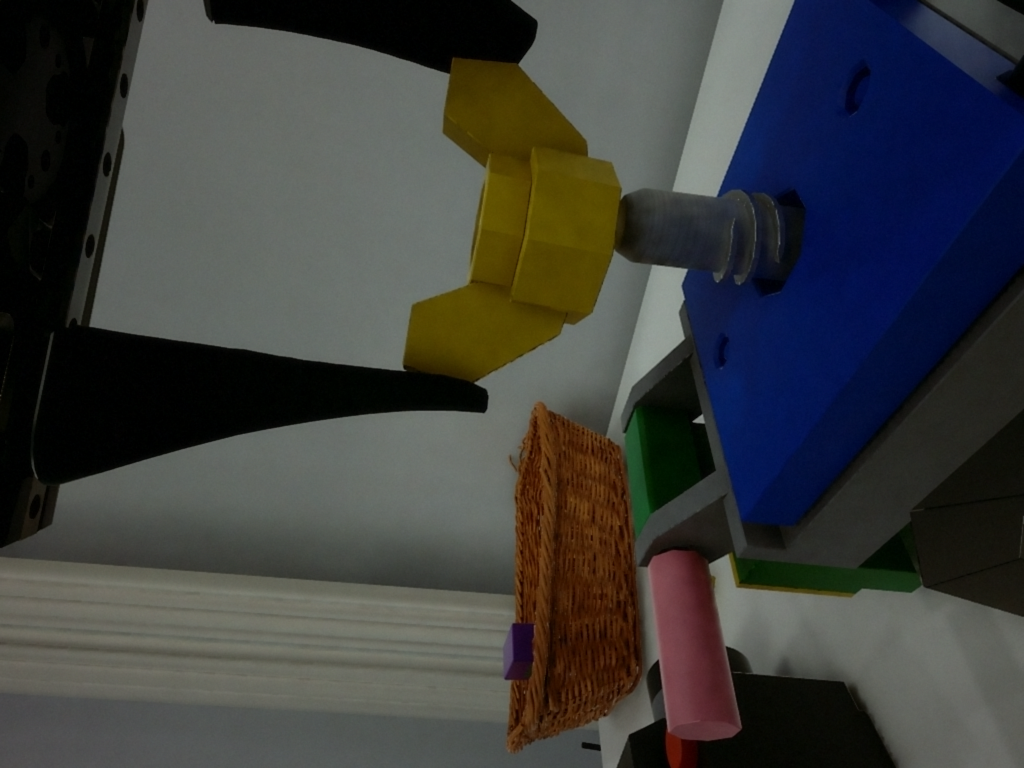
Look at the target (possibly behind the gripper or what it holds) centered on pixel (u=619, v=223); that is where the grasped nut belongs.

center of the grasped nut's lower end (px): (594, 247)
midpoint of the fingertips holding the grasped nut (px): (497, 227)
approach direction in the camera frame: [0.99, 0.11, 0.06]
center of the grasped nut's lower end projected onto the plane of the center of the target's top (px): (612, 249)
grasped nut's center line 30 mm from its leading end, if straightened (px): (462, 231)
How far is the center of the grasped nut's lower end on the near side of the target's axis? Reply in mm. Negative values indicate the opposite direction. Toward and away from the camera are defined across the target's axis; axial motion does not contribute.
-3.3
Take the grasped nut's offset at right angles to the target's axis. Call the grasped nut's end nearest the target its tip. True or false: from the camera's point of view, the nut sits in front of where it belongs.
False
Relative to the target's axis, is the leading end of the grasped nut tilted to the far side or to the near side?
far side
